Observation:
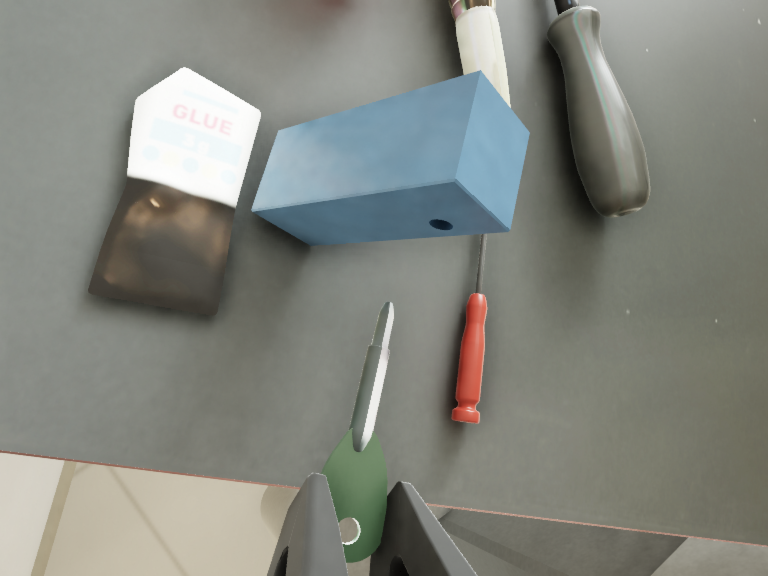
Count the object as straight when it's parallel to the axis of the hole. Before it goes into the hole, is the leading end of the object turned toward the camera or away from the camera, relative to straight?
away
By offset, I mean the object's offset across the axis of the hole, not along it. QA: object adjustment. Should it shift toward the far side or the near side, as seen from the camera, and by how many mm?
Near side, 1.8 mm
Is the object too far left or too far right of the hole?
left
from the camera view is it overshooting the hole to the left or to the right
to the left
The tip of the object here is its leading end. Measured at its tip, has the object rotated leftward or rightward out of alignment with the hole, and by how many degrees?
Leftward, 2°
